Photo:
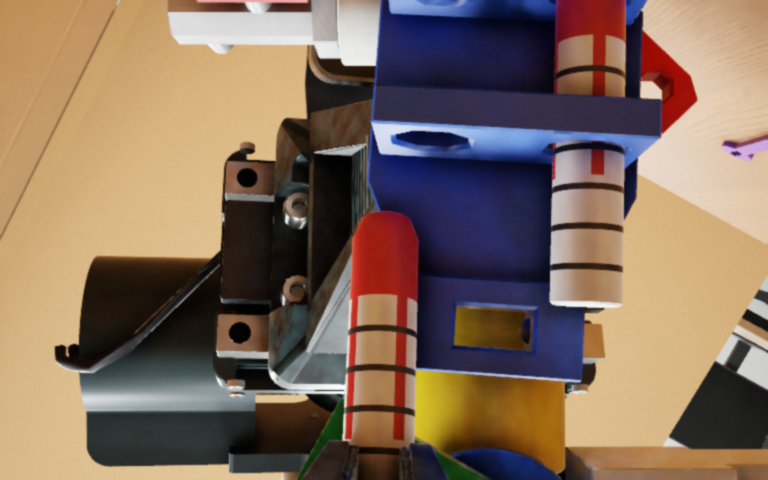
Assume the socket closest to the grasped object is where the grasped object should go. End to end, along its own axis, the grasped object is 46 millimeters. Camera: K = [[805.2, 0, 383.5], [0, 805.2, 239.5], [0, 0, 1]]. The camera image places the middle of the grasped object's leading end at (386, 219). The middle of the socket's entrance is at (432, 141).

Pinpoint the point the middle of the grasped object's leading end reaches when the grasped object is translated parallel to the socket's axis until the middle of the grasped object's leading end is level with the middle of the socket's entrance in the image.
(390, 149)
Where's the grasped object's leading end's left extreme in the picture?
(358, 218)
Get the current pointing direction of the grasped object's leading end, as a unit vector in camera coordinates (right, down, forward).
[0.03, -0.94, 0.34]
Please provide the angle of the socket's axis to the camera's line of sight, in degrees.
76°
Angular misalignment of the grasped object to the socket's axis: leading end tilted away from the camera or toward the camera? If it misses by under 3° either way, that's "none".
Away
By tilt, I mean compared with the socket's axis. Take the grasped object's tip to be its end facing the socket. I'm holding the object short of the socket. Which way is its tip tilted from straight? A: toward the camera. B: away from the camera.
B
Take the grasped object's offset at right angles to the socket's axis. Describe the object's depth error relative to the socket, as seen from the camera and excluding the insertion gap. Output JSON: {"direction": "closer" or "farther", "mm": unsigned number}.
{"direction": "farther", "mm": 6.0}
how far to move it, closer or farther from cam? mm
closer, 6.0 mm
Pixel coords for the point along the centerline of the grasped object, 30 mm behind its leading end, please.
(378, 442)
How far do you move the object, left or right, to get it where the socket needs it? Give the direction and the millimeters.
5.6 mm right
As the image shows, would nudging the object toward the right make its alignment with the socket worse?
No
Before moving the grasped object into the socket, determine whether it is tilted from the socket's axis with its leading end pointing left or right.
Left
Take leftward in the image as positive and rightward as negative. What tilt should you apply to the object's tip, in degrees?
-2°
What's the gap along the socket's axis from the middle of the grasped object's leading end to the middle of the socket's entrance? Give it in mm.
9.8 mm
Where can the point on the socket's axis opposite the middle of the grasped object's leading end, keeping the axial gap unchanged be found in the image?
(428, 215)
